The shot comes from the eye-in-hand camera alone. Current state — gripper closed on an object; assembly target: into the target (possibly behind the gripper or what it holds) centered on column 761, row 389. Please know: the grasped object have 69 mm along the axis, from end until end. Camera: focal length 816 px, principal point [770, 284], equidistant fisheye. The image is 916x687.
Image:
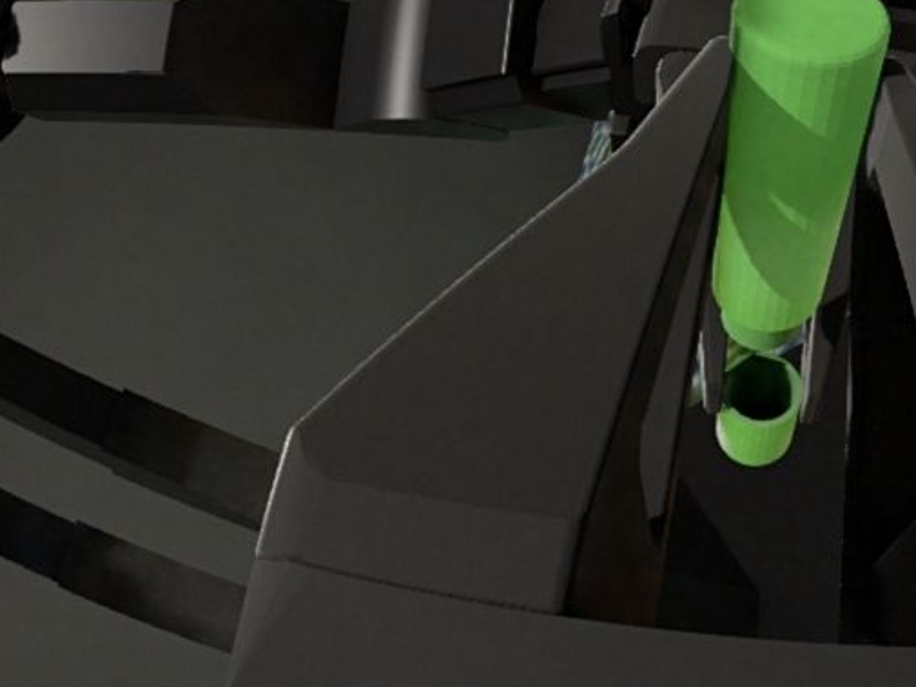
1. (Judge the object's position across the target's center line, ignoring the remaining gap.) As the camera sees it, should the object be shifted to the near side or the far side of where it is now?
the far side

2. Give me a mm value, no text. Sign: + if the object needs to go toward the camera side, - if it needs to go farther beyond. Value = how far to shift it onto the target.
-5.3

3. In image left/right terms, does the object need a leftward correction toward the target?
No

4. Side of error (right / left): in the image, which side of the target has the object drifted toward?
Left
